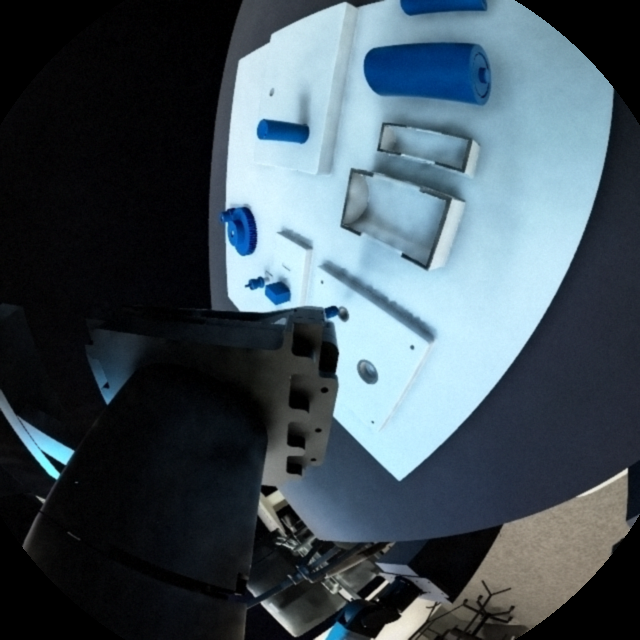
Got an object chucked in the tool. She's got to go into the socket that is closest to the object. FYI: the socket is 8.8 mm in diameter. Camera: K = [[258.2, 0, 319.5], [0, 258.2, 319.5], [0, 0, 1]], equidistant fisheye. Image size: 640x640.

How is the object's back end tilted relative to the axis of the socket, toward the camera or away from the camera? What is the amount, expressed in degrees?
Unclear from this view: probably between 19.0° toward and 11.0° away. I'd look again from closer, or from another side.

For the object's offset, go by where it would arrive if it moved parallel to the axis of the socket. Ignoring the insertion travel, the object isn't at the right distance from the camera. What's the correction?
Move it farther from the camera.

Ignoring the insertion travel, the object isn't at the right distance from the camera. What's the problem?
It's too close to the camera.

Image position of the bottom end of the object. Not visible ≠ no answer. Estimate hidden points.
(334,310)

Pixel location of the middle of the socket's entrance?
(343,314)

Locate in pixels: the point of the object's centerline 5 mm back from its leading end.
(330,312)

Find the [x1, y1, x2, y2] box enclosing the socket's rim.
[339, 308, 347, 319]

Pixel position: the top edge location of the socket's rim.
(341,308)

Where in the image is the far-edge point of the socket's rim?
(339,315)

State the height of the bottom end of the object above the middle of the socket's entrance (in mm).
10.9 mm

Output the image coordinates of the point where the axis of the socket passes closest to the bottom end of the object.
(332,318)

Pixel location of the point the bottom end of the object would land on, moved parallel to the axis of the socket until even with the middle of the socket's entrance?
(345,306)
